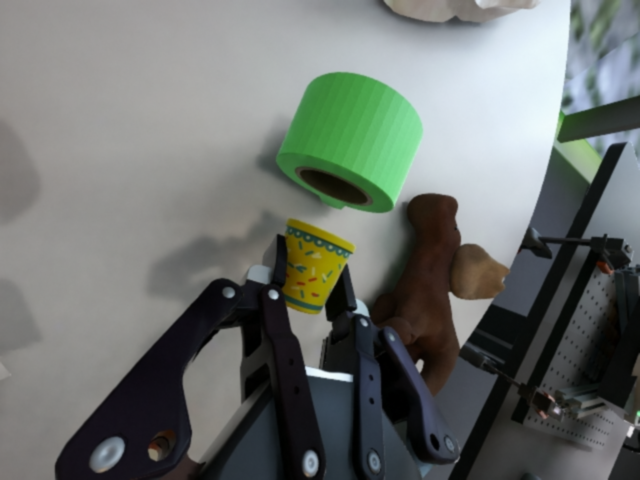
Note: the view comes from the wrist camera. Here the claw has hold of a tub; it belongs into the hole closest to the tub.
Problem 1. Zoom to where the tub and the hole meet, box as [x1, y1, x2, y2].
[240, 150, 430, 340]
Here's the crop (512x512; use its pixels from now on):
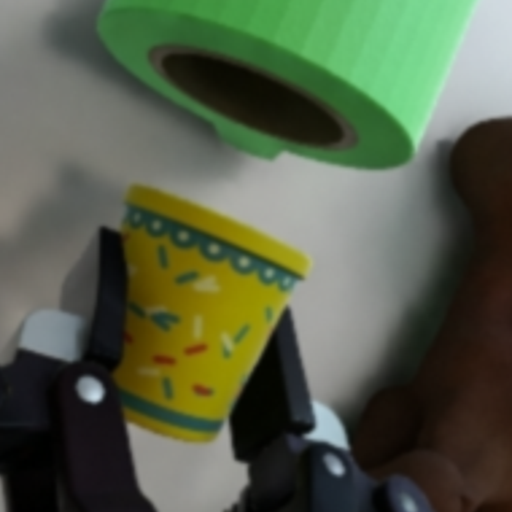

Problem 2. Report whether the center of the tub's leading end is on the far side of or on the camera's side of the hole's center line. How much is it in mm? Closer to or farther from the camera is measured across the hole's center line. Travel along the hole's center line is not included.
Can't tell exactly from this view: somewhere between 9.0 mm to the camera's side and 2.0 mm to the far side. I'd look again from closer, or from another side.
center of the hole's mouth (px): (251, 102)
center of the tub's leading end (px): (221, 223)
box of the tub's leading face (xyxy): [129, 182, 313, 261]
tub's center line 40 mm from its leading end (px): (155, 378)
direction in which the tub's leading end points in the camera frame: [0.39, -0.92, 0.04]
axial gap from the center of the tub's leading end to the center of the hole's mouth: 30.9 mm
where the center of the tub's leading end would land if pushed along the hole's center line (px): (271, 105)
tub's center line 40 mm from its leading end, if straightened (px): (156, 377)
